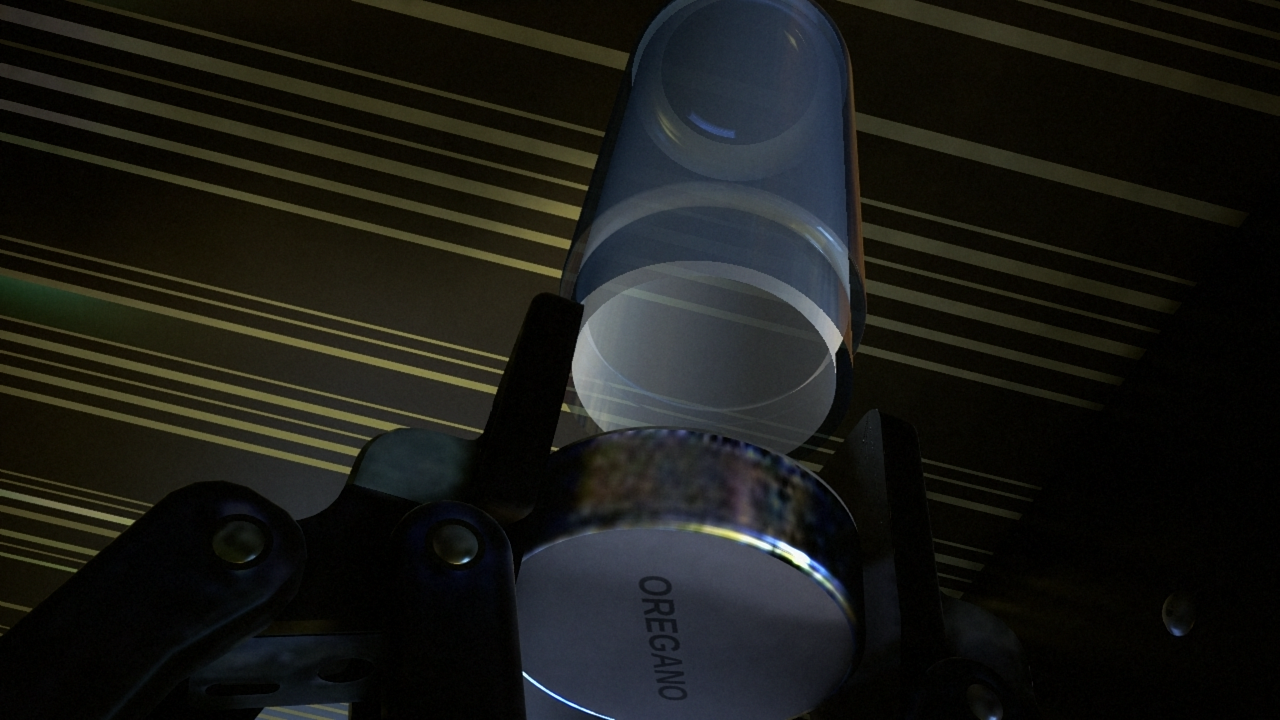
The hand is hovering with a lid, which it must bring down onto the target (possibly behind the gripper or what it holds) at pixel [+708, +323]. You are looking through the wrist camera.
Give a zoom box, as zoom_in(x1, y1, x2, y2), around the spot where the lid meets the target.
zoom_in(390, 20, 1090, 720)
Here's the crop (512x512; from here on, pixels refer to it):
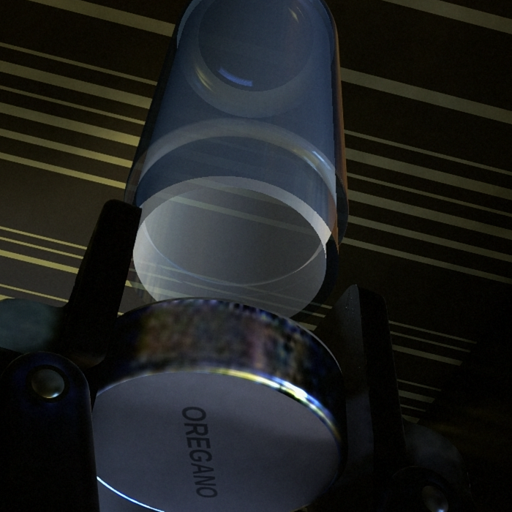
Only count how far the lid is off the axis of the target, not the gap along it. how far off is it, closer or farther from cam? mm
farther, 12 mm
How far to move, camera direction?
12 mm toward the camera.
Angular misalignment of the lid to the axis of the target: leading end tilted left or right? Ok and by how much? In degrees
0°
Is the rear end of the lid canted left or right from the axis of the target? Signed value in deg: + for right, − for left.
0
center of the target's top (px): [233, 222]
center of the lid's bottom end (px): [212, 385]
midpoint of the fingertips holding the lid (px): [230, 272]
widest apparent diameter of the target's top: 221 px
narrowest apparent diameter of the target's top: 169 px
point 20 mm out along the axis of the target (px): [224, 296]
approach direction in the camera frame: [0.13, -0.66, 0.74]
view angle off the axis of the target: 40°
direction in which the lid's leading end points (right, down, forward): [0.12, -0.67, 0.73]
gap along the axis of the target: 3.0 cm
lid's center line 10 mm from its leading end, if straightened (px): [206, 434]
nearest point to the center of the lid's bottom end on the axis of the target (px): [218, 341]
